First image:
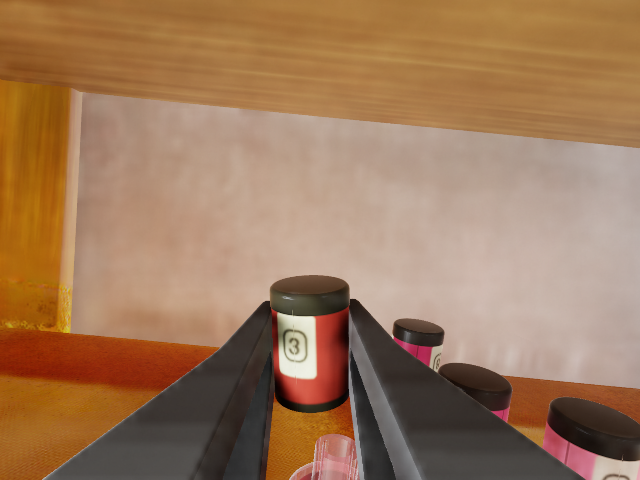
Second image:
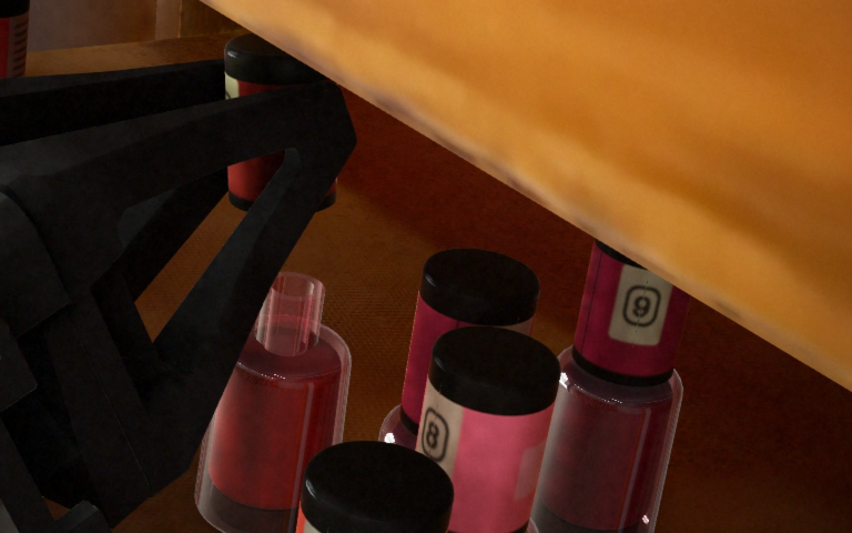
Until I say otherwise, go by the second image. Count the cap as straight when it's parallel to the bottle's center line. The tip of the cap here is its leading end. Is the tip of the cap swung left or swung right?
It's swung right.

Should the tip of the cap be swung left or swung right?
It should be swung left.

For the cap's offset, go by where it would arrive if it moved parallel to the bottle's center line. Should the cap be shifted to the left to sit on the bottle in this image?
No

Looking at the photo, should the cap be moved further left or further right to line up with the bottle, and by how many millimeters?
Further right, 4.3 mm

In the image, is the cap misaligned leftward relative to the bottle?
Yes

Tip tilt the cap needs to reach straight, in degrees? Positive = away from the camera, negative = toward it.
+4°

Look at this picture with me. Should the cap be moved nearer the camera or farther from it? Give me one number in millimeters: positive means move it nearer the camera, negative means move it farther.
+8.1 mm
